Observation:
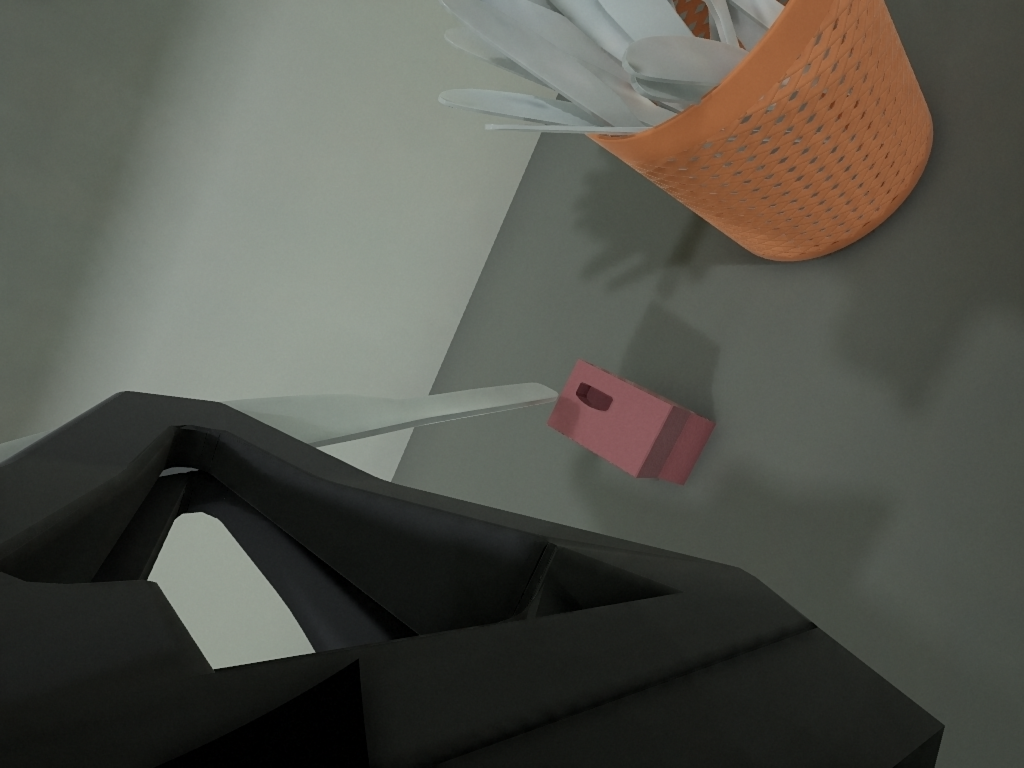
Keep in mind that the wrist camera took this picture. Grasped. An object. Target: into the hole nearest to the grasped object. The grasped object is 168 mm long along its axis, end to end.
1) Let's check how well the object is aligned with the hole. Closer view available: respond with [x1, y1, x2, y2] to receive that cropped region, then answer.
[480, 340, 670, 530]
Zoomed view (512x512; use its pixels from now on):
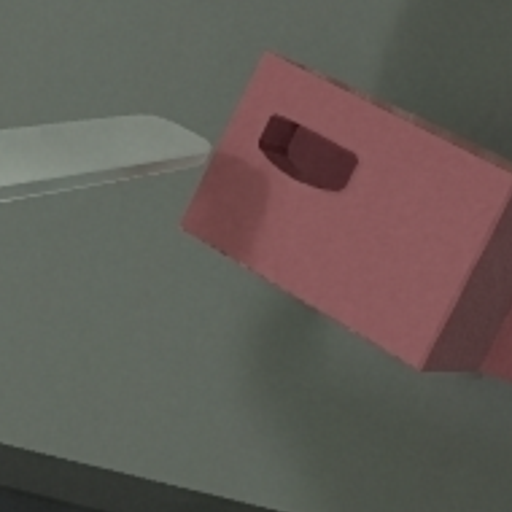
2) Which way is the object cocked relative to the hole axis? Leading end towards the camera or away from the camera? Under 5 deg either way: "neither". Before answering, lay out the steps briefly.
Leading end at (183, 136)
30 mm back along its center line: (95, 150)
If it were straight, that would be at (66, 104)
The difference has a component of 36.7 px towards the camera
At about 7.13 px/mm, that's 36.7 / 7.13 = 5.1 mm
Its back end leans asin(5.1 / 30) = 10° that way, so its leading end points away from the camera
Answer: Away
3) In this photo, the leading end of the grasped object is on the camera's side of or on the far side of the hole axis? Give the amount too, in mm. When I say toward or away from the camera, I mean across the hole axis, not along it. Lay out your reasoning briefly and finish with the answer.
Leading end at (183, 136), hole at (305, 156)
Gap along the axis ≈ 29.7 mm
Pushed straight in, it lands at (274, 162)
Its miss has a component of 28.0 px away from the camera
Scale that way ≈ 6.06 px/mm
Offset = 28.0 / 6.06 = 4.6 mm
Answer: Far side, 4.6 mm
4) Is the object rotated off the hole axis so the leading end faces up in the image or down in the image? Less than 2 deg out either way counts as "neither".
Up
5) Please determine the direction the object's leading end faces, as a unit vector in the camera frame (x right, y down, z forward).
[0.40, -0.04, 0.91]
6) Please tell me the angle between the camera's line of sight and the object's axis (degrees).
20 deg
